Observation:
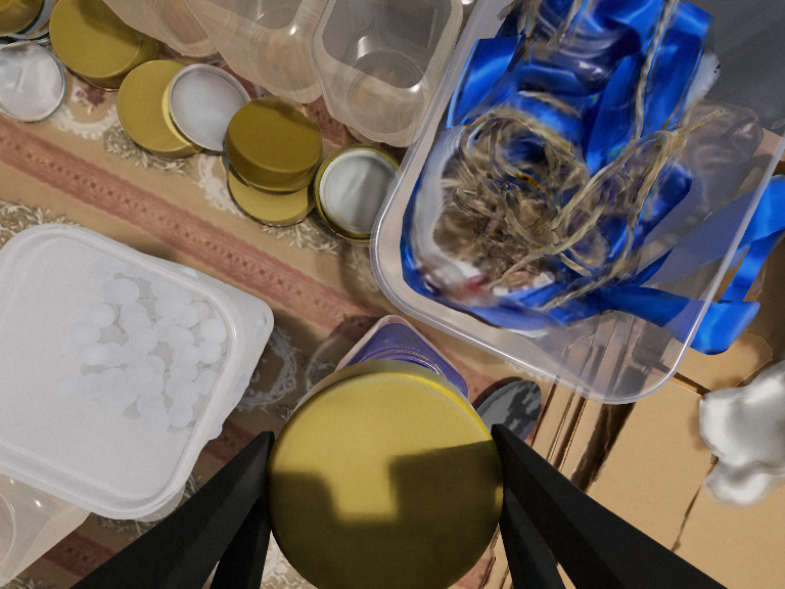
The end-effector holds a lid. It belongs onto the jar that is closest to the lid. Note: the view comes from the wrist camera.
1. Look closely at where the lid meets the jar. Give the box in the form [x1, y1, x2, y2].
[240, 230, 590, 580]
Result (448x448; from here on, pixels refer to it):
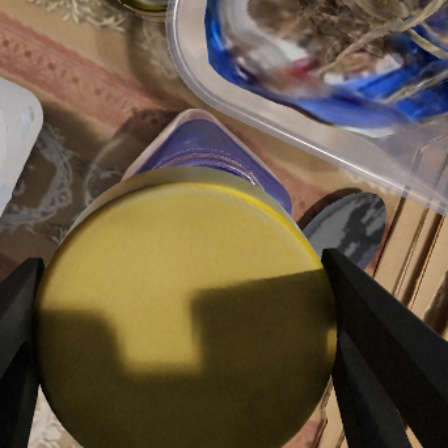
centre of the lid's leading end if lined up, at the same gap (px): (219, 344)
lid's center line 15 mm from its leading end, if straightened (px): (185, 333)
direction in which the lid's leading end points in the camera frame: [-0.02, -0.04, 1.00]

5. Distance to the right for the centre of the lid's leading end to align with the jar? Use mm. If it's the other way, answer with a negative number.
6.5

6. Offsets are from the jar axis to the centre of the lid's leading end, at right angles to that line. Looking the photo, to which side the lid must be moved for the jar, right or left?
Right
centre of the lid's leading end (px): (184, 297)
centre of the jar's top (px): (203, 229)

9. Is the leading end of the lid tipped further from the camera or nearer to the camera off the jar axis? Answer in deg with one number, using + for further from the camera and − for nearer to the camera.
-0.9

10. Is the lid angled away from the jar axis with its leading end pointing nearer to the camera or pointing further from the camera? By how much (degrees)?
nearer, 0.9 deg
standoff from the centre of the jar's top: 78.3 mm

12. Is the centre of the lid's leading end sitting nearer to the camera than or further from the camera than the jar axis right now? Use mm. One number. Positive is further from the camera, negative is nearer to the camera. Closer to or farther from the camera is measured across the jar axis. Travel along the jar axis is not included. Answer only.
-10.8

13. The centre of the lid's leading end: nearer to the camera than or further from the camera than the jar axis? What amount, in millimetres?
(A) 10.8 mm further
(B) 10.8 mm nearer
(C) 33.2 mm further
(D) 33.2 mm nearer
B
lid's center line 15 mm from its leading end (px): (185, 335)
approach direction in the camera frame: [-0.03, -0.03, 1.00]
